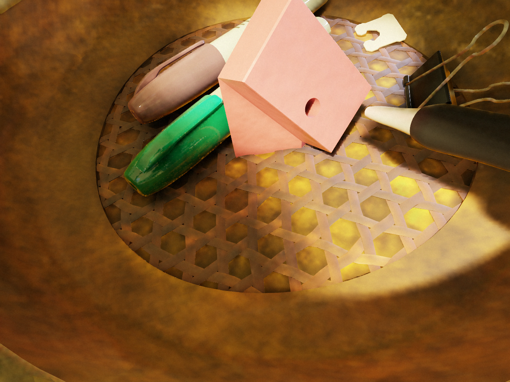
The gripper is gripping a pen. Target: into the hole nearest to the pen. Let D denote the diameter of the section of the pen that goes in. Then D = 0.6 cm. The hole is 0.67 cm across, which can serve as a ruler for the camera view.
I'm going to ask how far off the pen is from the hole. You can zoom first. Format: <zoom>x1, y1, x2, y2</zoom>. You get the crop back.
<zoom>240, 0, 510, 270</zoom>
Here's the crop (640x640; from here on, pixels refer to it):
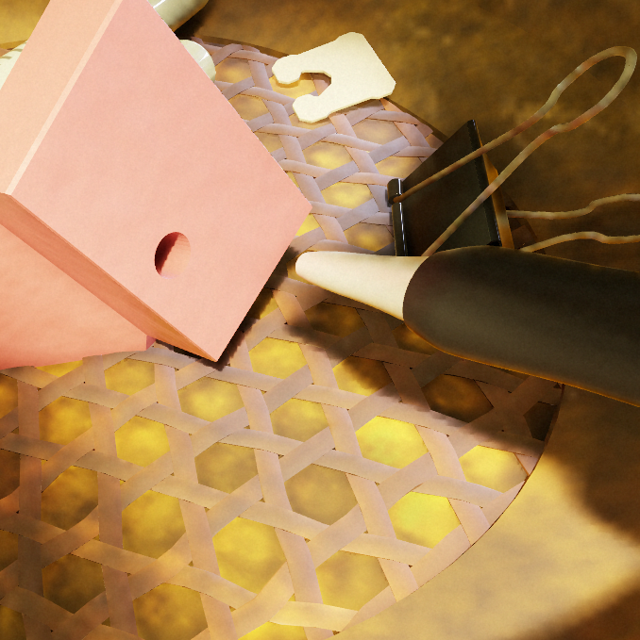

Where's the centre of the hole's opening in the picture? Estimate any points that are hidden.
[172, 255]

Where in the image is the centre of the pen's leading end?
[302, 264]

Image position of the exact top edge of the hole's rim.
[178, 232]

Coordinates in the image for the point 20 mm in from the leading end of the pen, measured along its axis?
[454, 298]

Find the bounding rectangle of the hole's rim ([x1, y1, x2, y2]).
[154, 232, 190, 279]

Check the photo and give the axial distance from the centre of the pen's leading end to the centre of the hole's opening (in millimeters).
19.7

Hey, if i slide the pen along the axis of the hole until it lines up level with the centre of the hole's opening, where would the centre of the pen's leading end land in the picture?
[196, 243]

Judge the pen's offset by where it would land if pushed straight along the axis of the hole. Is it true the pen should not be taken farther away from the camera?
Yes

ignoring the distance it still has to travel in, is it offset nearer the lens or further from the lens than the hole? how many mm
further from the lens, 3.9 mm

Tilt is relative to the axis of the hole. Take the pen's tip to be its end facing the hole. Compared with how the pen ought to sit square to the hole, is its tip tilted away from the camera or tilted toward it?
Away from the camera

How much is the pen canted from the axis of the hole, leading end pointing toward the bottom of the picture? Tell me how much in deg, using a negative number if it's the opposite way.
-1

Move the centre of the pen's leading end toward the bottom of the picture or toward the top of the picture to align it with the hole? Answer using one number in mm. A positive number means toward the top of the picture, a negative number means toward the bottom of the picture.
-2.4

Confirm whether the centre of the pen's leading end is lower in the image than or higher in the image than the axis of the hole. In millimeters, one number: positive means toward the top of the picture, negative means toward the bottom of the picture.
2.4
